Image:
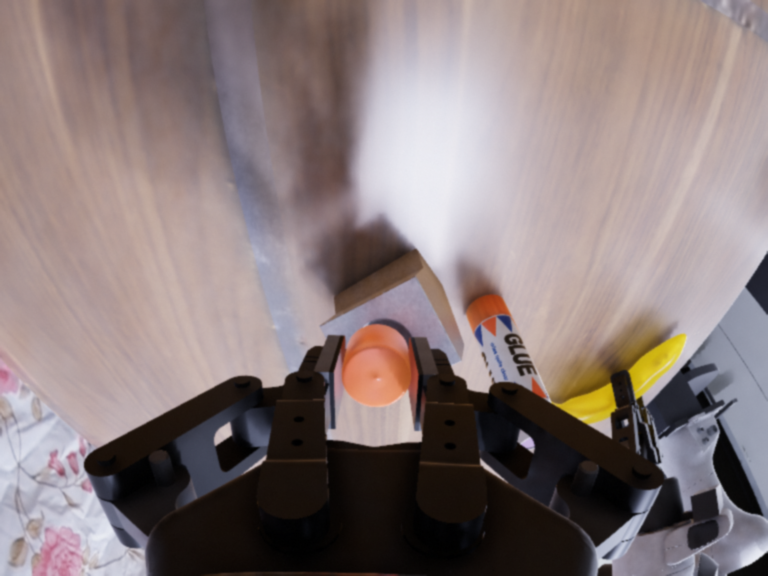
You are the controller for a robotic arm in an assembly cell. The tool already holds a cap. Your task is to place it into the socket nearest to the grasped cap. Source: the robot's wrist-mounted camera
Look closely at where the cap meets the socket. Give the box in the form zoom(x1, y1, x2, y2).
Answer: zoom(330, 260, 470, 400)
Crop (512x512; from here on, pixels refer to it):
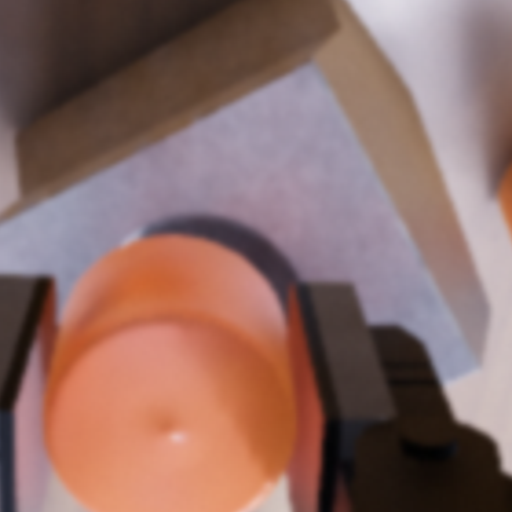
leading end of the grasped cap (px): (172, 343)
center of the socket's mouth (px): (203, 318)
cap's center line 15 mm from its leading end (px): (170, 394)
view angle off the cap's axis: 22°
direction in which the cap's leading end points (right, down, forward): [0.00, -0.20, 0.98]
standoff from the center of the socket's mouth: 15 mm
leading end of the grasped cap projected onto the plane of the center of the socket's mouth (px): (203, 303)
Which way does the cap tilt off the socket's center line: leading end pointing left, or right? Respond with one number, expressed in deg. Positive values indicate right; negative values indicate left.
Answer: -15
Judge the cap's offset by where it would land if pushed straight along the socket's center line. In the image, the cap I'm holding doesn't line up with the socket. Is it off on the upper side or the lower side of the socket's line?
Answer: upper
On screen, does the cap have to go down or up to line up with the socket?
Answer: Down
